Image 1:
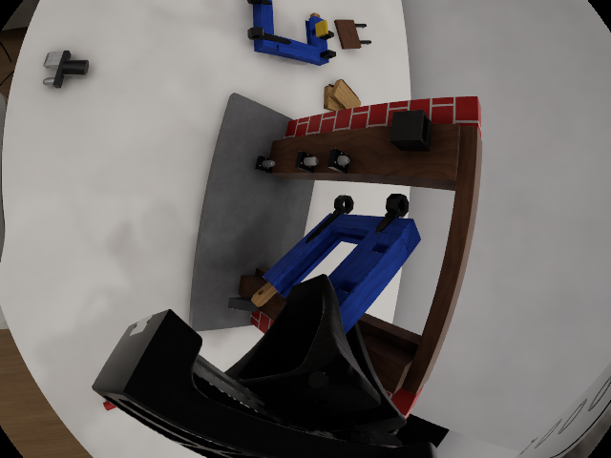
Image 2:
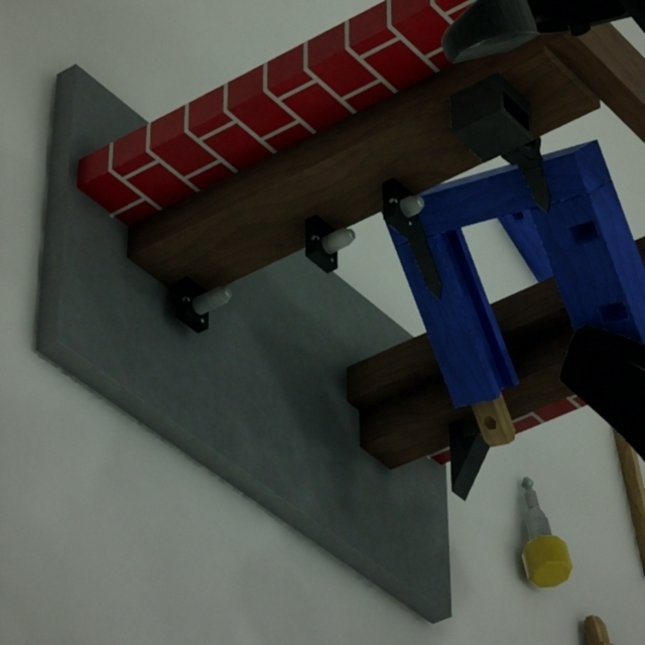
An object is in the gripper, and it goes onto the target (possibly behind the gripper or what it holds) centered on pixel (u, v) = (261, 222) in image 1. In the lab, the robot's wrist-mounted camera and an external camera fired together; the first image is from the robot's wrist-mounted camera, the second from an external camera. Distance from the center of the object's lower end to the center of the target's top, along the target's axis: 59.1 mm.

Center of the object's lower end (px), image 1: (303,250)
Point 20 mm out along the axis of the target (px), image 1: (274,225)
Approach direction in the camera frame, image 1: [-0.68, -0.17, 0.72]
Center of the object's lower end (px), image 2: (429,301)
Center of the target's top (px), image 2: (271,350)
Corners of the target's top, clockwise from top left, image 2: (75,61), (443,358), (453,618), (55,340)
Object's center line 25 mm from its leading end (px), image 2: (486,286)
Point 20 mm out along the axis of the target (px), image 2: (316,330)
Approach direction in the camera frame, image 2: [-0.80, 0.36, 0.48]
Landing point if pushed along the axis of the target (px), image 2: (293,361)
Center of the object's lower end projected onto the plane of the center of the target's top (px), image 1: (261,236)

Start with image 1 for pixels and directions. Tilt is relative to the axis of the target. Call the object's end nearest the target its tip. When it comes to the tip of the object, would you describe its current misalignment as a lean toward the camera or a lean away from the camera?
Away

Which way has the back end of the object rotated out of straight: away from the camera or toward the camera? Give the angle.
Toward the camera, 14°

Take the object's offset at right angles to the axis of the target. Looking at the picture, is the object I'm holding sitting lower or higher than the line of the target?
lower

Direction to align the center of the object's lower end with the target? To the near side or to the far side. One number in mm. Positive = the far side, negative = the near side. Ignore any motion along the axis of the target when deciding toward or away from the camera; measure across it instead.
-4.1

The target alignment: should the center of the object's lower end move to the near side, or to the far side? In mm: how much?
4.1 mm to the near side
